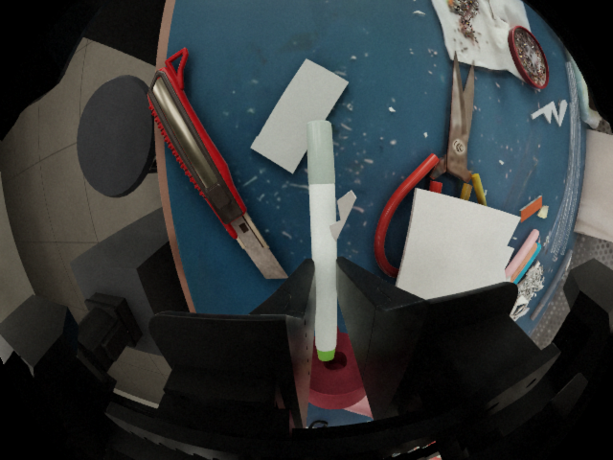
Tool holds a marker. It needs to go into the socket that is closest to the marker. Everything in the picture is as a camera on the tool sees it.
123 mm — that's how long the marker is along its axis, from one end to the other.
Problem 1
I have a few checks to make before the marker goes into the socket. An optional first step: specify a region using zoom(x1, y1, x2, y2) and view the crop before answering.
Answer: zoom(290, 290, 400, 400)
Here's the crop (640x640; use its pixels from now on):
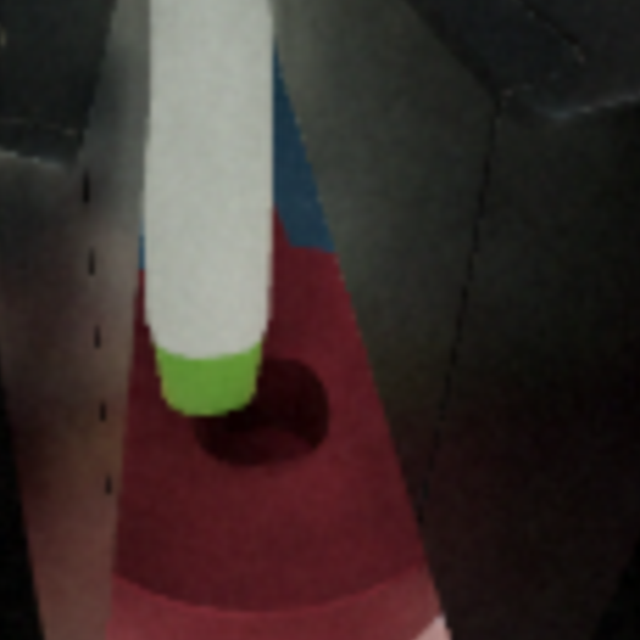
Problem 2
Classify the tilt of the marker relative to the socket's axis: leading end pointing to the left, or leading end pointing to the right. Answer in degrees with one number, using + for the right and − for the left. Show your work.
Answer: Leading end at (207, 388)
30 mm back along its center line: (205, 151)
If it were straight, that would be at (205, 180)
The difference has a component of 1.2 px to the left
At about 11.4 px/mm, that's 1.2 / 11.4 = 0.1 mm
Its tail end leans asin(0.1 / 30) = 0° that way
Answer: 0
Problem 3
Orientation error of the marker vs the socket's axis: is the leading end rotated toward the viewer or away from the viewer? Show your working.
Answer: Leading end at (207, 388)
30 mm back along its center line: (205, 151)
If it were straight, that would be at (205, 180)
The difference has a component of 31.1 px away from the viewer
At about 7.66 px/mm, that's 31.1 / 7.66 = 4.1 mm
Its tail end leans asin(4.1 / 30) = 8° that way, so its leading end points toward the viewer
Answer: Toward
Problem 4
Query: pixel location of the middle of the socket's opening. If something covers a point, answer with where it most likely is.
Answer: (259, 409)
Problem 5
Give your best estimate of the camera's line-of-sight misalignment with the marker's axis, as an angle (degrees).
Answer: 45°
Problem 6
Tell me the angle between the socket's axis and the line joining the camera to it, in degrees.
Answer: 37°
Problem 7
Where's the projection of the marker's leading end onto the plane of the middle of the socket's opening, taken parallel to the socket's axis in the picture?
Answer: (208, 412)
